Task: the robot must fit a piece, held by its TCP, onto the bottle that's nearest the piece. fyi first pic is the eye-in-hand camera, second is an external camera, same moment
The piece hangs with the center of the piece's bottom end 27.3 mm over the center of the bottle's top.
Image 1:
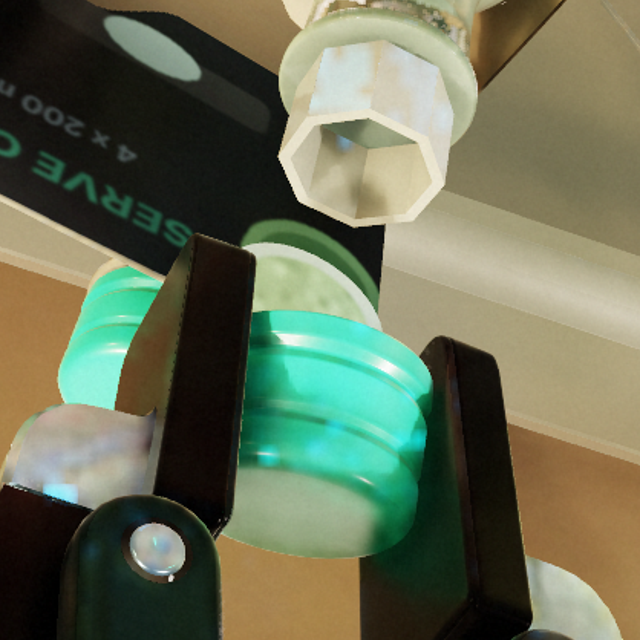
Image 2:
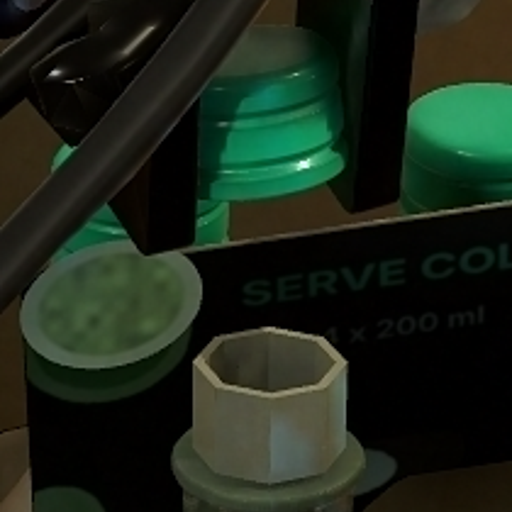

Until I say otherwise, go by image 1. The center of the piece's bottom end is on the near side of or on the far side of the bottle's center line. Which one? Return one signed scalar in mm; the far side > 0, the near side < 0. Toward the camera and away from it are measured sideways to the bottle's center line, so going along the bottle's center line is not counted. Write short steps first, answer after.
Image 1: leading end at (318, 369), bottle at (361, 170)
Image 2: leading end at (252, 169), bottle at (270, 362)
Let g be the gap along the axis, d the offset away from image 1's camera, and s the offset to the right in image 1
s ≈ -0.3 mm
In image 1 it looks 22.5 mm out along the axis: 0.71 g + 0.71 d = 22.5
In image 2 it looks -2.8 mm across the axis (right is positive): -0.69 d - 0.72 s = -2.8
Solving: g = 27.3 mm, d = 4.4 mm
Answer: 4.4
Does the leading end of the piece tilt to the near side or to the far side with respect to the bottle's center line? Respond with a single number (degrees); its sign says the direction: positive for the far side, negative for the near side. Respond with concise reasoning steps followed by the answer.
Leading end at (318, 369)
10 mm back along its center line: (301, 453)
If it were straight, that would be at (302, 446)
The difference has a component of 8.3 px to the far side
At about 5.32 px/mm, that's 8.3 / 5.32 = 1.6 mm
Its back end leans asin(1.6 / 10) = 9° that way, so its leading end points to the near side
Answer: -9
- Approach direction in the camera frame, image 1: [0.13, -0.65, 0.75]
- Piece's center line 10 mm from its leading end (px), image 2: (245, 98)
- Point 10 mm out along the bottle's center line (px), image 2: (271, 296)
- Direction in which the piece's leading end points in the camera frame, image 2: [0.07, 0.94, 0.35]
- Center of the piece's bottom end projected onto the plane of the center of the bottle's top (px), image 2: (249, 349)
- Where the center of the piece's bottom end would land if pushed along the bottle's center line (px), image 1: (353, 194)
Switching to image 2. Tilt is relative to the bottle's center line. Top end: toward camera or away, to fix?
toward
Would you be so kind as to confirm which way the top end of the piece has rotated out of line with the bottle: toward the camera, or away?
Away
